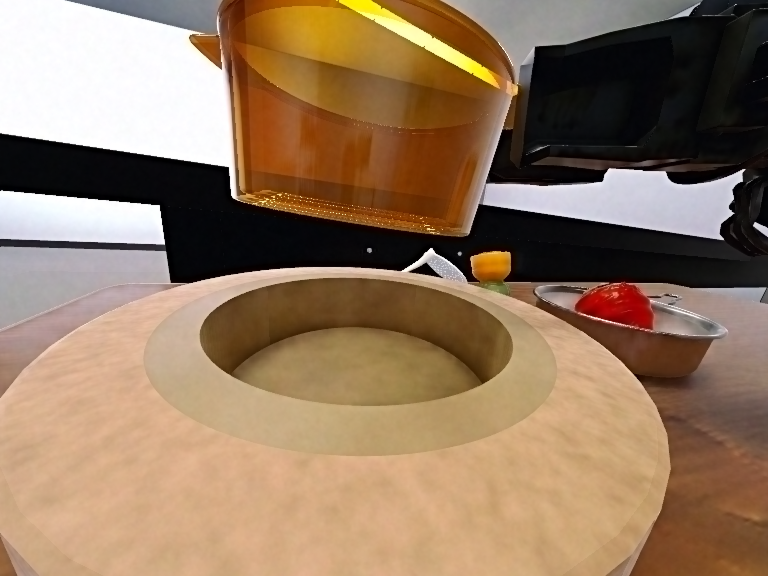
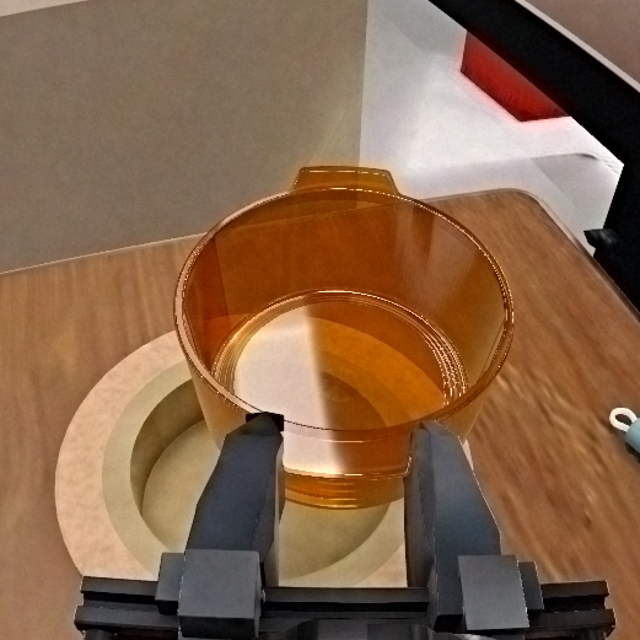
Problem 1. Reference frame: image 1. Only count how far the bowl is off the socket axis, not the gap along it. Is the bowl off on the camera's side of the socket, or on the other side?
the other side
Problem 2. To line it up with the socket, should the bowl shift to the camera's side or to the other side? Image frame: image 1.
the camera's side
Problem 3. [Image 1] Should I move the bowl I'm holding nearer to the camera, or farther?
I should move it nearer.
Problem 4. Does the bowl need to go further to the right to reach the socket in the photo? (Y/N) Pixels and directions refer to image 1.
Y
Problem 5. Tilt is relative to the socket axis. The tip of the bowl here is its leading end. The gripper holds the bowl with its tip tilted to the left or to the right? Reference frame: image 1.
The tip is tilted to the left.
